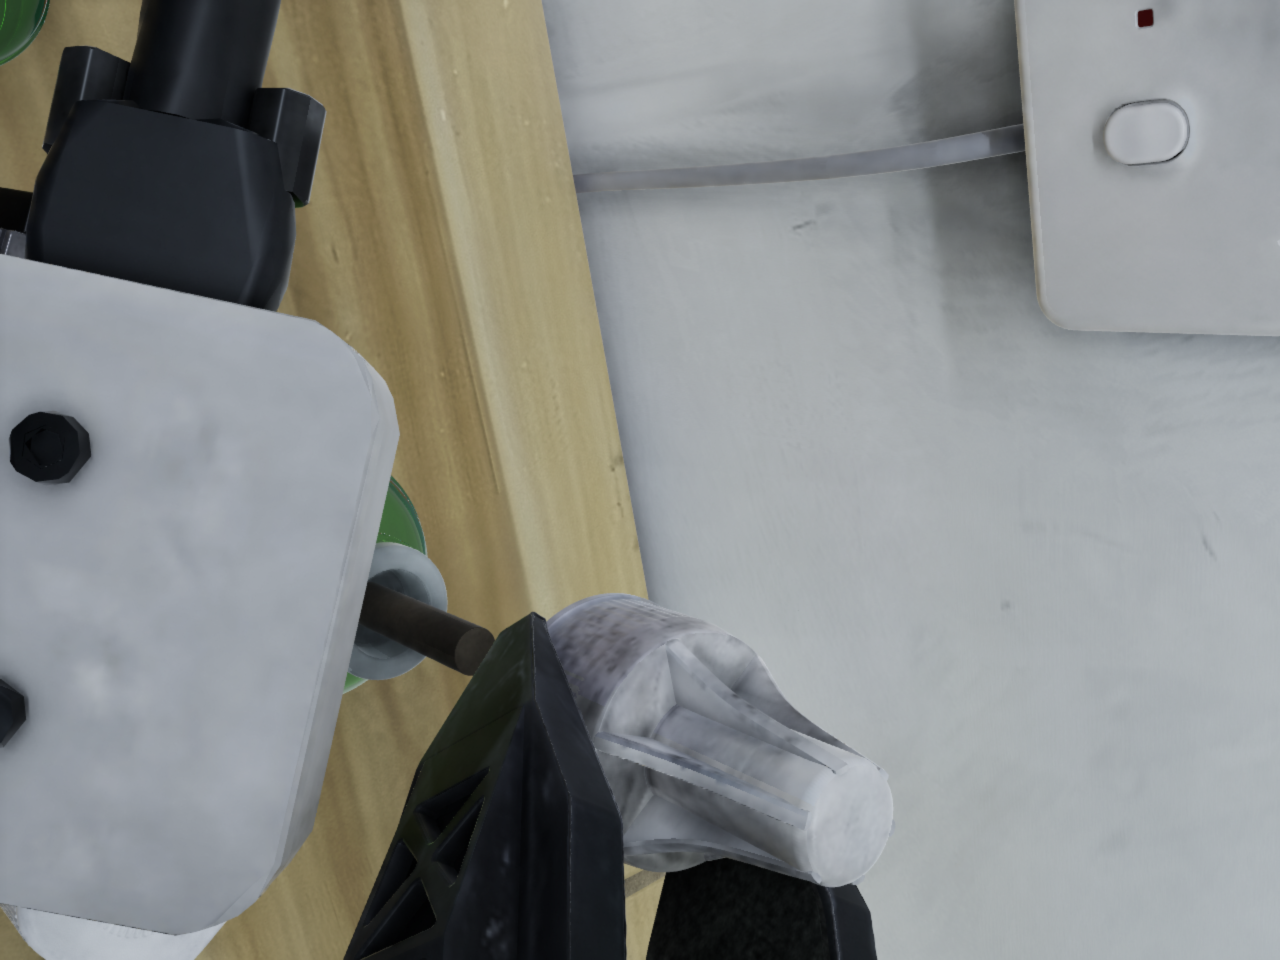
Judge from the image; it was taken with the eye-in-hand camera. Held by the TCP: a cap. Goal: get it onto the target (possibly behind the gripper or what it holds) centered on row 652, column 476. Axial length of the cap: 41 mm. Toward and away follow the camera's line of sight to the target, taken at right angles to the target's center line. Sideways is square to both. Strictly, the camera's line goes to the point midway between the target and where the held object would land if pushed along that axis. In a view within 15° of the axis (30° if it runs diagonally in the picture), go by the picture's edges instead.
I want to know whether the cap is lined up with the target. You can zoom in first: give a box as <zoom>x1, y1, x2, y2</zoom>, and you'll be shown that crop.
<zoom>290, 390, 860, 960</zoom>
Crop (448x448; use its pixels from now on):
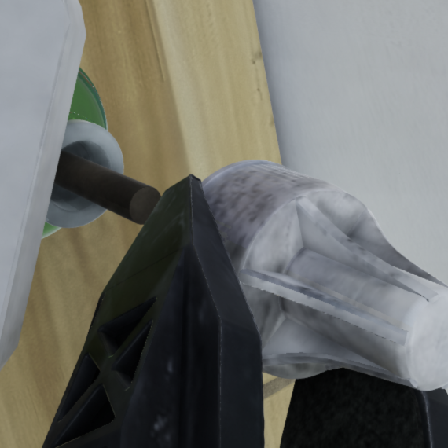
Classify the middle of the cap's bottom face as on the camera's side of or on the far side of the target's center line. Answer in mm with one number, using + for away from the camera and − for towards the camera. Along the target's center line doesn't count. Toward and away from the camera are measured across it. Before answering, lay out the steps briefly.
Leading end at x=244, y=252, target at x=146, y=206
Gap along the axis ≈ 31.5 mm
Pushed straight on, it lands at x=128, y=198
Its miss has a component of 20.0 px towards the camera
Scale that way ≈ 4.52 px/mm
Offset = 20.0 / 4.52 = 4.4 mm
Final answer: -4.4
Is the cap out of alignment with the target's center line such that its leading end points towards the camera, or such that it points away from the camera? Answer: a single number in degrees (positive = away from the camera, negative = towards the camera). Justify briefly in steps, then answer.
Leading end at x=244, y=252
30 mm back along its center line: x=379, y=314
If it were straight, that would be at x=397, y=322
The difference has a component of 17.7 px towards the camera
At about 4.8 px/mm, that's 17.7 / 4.8 = 3.7 mm
Its tail end leans asin(3.7 / 30) = 7° that way, so its leading end points away from the camera
Final answer: 7
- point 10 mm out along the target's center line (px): x=179, y=221
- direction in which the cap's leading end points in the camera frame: [-0.58, -0.10, 0.81]
